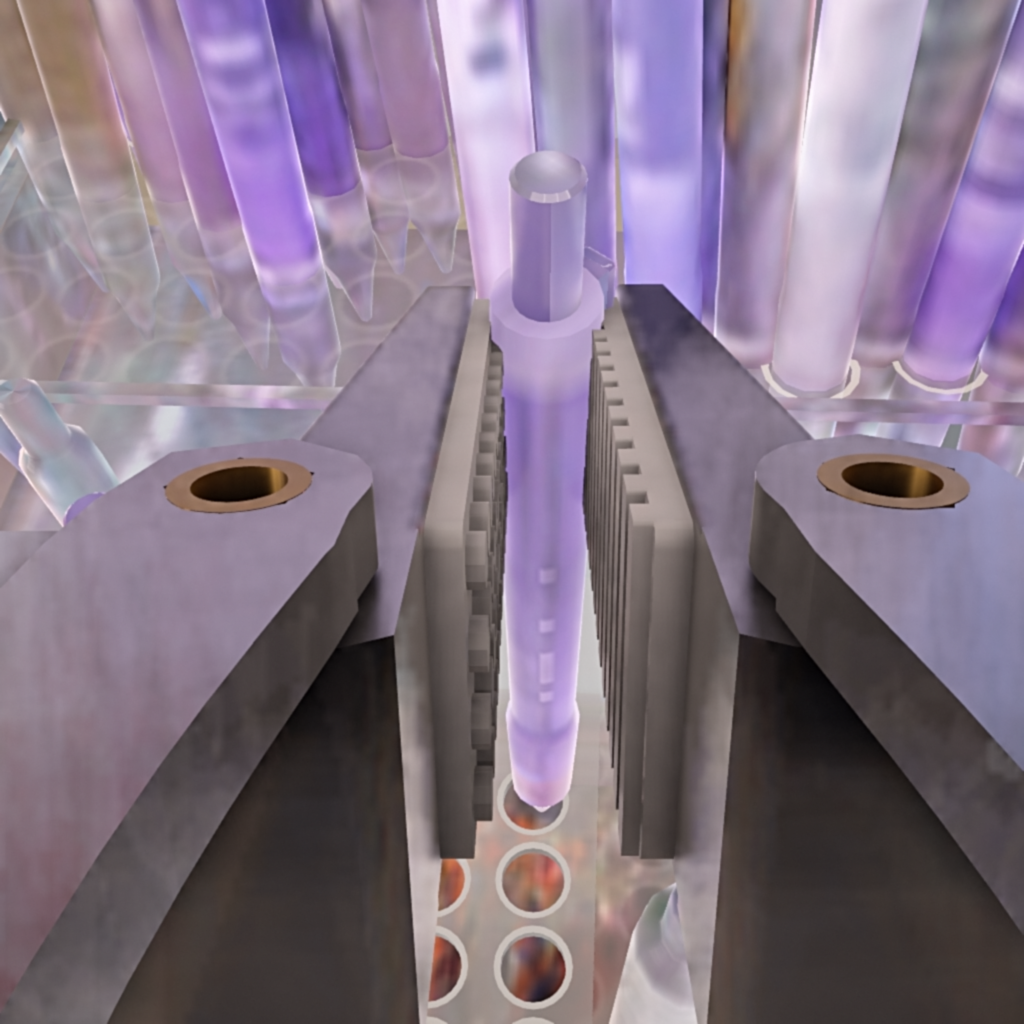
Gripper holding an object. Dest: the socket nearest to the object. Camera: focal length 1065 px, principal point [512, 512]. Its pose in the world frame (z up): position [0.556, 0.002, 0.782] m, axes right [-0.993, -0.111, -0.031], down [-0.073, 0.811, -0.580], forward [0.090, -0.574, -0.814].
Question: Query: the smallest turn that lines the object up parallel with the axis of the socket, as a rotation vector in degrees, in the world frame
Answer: [1, 1, 0]
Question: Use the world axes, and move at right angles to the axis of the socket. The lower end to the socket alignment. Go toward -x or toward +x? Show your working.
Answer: Move to the right ≈ -1.6 mm, along [-0.99, -0.13, 0.00]
Move further from the camera ≈ 2.0 mm, along [0.13, -0.99, 0.00]
x: -1.6 × -0.99 + 2.0 × 0.13 = 1.8 mm
=> +x
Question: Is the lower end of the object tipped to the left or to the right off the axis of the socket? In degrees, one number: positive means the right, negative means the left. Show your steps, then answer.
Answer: Lower end at [541, 808]
50 mm back along its center line: [542, 698]
If it were straight, that would be at [538, 691]
The difference has a component of 3.6 px to the right
At about 6.64 px/mm, that's 3.6 / 6.64 = 0.5 mm
Its upper end leans asin(0.5 / 50) = 1° that way, so its lower end points to the left
=> -1
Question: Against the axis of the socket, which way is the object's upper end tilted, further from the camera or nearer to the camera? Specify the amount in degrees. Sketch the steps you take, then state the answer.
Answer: Lower end at [541, 808]
50 mm back along its center line: [542, 698]
If it were straight, that would be at [538, 691]
The difference has a component of 7.4 px nearer to the camera
At about 6.07 px/mm, that's 7.4 / 6.07 = 1.2 mm
Its upper end leans asin(1.2 / 50) = 1° that way, so its lower end points further from the camera
=> nearer, 1°
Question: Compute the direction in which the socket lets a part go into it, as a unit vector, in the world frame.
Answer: [0.00, 0.00, -1.00]
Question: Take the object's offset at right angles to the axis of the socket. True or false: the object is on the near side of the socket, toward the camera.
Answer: True
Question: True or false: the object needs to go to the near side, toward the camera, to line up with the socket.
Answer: False
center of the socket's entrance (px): [533, 799]
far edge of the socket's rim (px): [532, 770]
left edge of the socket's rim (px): [502, 800]
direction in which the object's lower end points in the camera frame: [0.02, 0.56, 0.83]
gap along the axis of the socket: 0.7 mm
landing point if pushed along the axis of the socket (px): [541, 809]
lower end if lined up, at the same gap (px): [533, 798]
